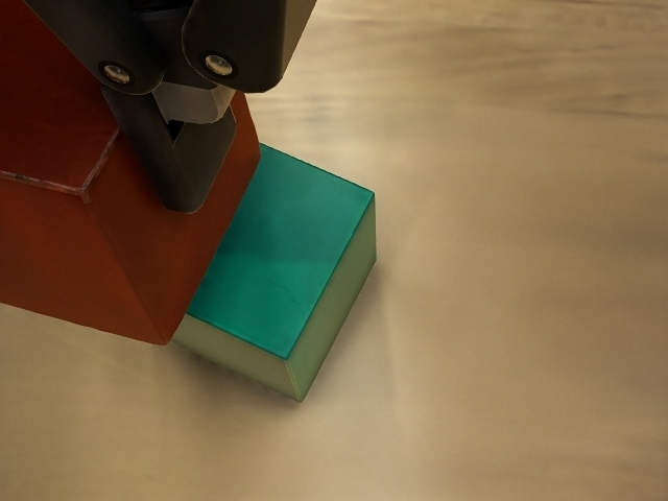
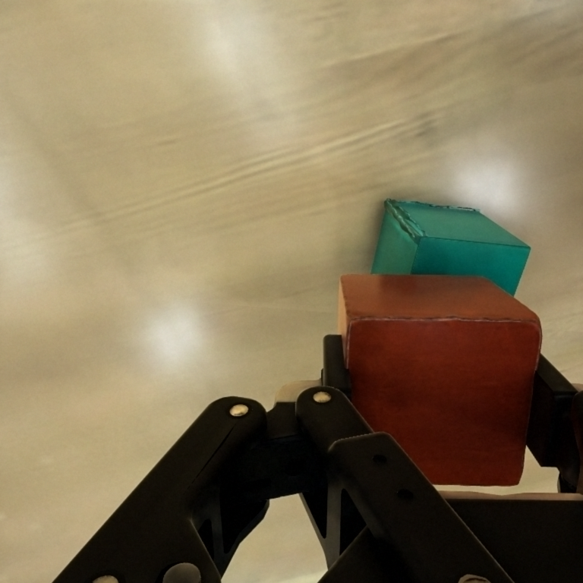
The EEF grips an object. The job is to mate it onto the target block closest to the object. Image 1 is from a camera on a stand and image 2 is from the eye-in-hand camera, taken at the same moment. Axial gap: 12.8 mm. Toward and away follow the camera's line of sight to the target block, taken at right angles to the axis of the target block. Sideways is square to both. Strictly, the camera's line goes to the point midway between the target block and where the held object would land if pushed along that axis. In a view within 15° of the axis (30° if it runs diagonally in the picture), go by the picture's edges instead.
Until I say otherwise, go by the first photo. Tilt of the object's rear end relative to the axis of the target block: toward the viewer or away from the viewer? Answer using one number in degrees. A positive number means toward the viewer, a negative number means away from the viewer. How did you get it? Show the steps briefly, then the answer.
If it were straight, the object would be seen about 26° from end-on
It's seen about 40° from end-on
Its rear end leans 40 - 26 = 14° away from the viewer, so its leading end points toward the viewer
Final answer: -14
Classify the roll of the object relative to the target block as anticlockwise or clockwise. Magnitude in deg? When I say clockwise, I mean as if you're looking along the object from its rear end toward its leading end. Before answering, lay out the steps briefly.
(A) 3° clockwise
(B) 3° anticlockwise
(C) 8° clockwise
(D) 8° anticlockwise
Across its leading end, its midline runs from (58, 320) to (162, 134)
Matched to the target block, that would run from (44, 316) to (174, 138)
So it's rolled about 8° anticlockwise
Final answer: D
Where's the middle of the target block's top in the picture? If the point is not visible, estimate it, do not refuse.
(242, 232)
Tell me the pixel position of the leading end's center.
(113, 222)
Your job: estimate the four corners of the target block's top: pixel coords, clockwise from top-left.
(202, 114), (377, 191), (287, 363), (104, 275)
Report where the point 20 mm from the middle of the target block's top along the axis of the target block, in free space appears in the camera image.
(230, 196)
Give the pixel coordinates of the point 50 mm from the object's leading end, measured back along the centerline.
(26, 57)
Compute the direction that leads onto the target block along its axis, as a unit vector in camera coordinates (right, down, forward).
[0.04, 0.36, 0.93]
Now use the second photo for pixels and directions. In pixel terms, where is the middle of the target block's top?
(459, 295)
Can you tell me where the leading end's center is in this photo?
(406, 340)
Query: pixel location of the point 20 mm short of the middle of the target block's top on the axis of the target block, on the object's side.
(482, 321)
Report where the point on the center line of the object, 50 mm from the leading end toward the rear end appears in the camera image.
(439, 406)
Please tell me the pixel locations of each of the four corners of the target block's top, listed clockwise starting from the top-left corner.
(417, 234), (533, 246), (496, 349), (389, 342)
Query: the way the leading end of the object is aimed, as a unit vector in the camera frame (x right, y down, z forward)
[0.04, -0.26, 0.96]
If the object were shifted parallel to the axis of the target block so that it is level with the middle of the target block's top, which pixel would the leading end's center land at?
(396, 323)
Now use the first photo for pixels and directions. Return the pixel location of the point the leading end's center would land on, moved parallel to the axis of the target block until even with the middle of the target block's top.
(126, 244)
